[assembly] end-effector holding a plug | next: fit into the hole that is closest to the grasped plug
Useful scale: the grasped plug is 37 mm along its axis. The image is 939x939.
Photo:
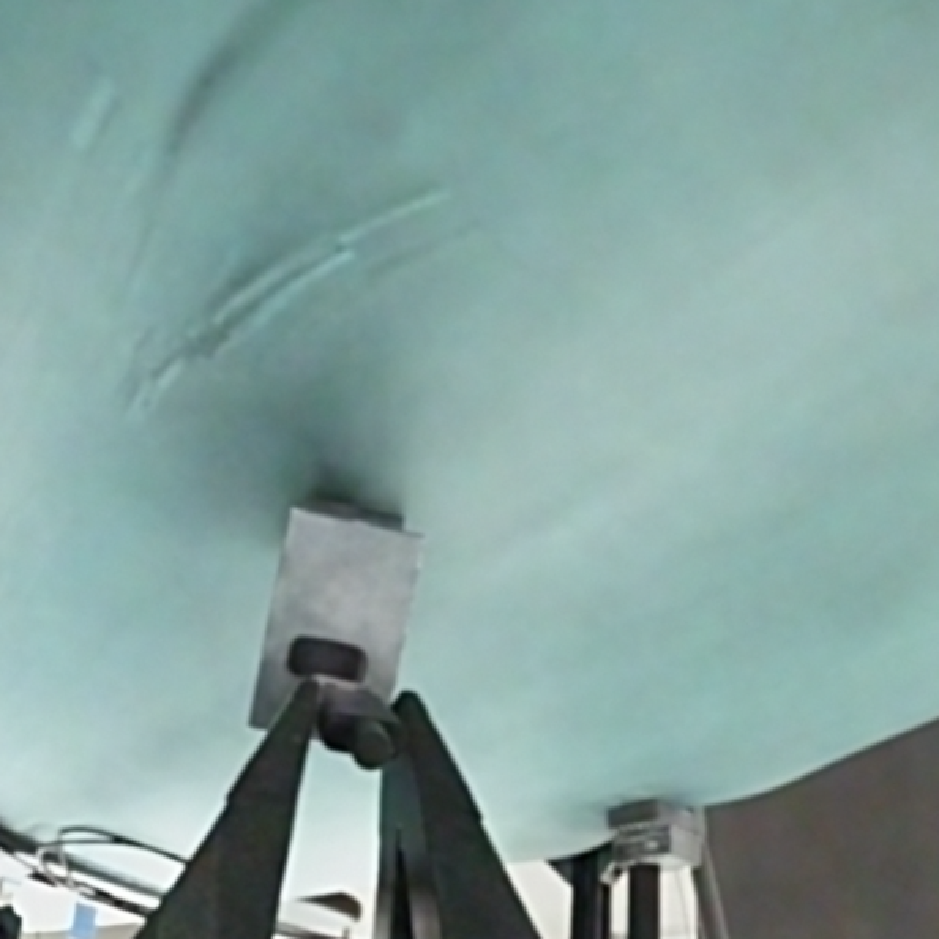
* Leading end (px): [338, 690]
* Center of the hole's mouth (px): [326, 662]
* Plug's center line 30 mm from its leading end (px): [364, 738]
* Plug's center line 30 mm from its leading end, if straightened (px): [346, 701]
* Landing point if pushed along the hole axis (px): [338, 689]

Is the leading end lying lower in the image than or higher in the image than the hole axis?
Lower

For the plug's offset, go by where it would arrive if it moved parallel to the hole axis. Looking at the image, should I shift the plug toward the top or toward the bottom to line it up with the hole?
Shift it toward the top of the image.

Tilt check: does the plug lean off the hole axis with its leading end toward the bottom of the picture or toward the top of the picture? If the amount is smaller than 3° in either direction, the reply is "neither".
Up

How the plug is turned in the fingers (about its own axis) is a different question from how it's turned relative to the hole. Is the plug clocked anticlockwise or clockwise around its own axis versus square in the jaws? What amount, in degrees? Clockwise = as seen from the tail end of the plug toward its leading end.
Clockwise, 1°

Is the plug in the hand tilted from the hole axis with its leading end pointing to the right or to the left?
Left

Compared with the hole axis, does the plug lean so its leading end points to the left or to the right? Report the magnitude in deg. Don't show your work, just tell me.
Left, 6°
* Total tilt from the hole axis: 13°
